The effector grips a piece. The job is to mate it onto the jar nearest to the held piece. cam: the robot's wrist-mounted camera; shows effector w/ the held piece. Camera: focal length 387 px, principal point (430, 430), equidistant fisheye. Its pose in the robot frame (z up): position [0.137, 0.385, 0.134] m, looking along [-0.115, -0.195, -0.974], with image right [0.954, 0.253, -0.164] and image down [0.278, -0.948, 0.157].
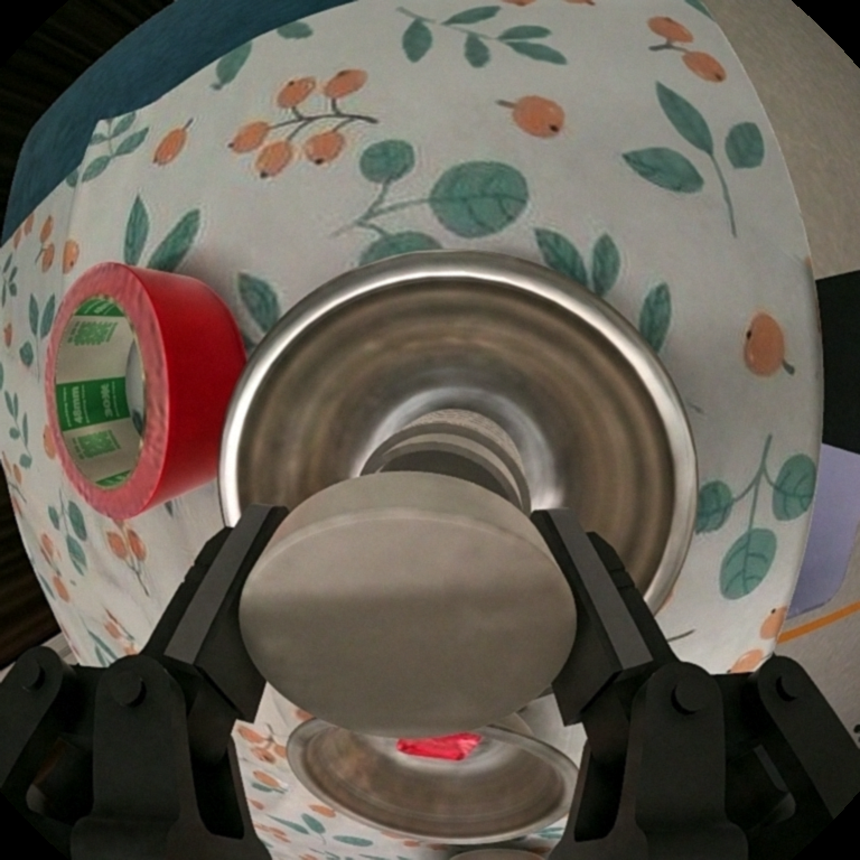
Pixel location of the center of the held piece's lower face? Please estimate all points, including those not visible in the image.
(408, 607)
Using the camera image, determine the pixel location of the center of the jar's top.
(433, 530)
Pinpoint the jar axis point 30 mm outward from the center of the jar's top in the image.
(405, 600)
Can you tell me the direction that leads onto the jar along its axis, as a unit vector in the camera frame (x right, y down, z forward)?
[0.16, -0.16, 0.97]
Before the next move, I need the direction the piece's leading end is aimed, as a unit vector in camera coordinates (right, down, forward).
[-0.03, -0.27, 0.96]
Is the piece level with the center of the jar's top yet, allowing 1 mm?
No
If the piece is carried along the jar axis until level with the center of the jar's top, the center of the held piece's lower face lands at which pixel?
(434, 537)
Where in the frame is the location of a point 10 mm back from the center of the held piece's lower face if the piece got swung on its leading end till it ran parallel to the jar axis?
(393, 644)
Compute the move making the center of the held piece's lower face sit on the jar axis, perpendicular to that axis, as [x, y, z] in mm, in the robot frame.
[-0.7, 1.8, 0.0]
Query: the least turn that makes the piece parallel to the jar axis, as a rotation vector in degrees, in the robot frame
[-3, -13, 0]
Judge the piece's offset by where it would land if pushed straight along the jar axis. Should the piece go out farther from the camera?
No
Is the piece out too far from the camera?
Yes
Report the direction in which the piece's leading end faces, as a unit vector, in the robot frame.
[-0.22, 0.06, -0.97]
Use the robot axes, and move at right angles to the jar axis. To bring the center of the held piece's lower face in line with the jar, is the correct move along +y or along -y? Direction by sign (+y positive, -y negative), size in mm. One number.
1.8
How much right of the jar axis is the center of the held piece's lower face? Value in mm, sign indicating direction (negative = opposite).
0.8
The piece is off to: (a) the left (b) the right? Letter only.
b
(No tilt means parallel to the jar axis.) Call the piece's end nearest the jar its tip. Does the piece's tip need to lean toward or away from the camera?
It needs to lean away from the camera.
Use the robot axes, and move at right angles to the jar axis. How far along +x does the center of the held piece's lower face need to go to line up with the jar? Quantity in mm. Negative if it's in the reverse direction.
-0.7
